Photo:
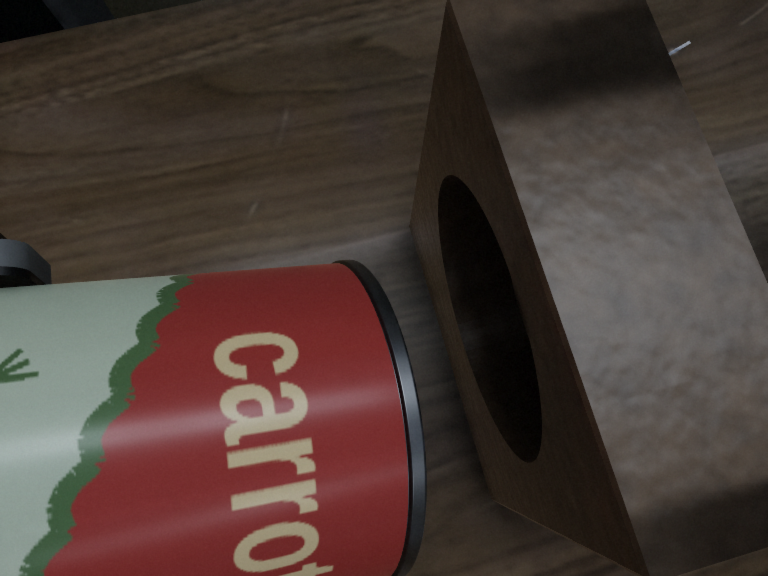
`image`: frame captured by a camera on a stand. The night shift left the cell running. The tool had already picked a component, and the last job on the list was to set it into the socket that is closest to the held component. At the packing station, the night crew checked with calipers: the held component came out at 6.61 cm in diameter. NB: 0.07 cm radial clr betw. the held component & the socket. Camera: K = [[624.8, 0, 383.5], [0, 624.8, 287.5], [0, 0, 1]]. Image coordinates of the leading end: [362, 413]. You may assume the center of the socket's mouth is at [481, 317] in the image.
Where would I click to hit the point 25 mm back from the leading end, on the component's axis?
[244, 432]
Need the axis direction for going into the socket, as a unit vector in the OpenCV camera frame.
[0.96, -0.26, 0.08]
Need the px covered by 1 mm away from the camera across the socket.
0.9
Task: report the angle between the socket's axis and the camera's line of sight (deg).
78
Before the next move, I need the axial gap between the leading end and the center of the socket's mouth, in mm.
32
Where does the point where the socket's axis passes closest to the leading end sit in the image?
[347, 354]
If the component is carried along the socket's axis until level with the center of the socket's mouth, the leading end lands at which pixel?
[506, 373]
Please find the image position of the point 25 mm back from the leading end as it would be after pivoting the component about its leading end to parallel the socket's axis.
[248, 445]
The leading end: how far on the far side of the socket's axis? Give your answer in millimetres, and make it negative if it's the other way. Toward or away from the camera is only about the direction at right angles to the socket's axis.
-8
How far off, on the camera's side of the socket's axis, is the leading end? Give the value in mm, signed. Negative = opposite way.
+8
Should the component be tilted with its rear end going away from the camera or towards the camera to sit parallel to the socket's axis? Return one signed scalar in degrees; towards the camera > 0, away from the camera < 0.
-17
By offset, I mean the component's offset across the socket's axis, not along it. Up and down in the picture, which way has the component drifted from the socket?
Down
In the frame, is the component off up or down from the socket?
down
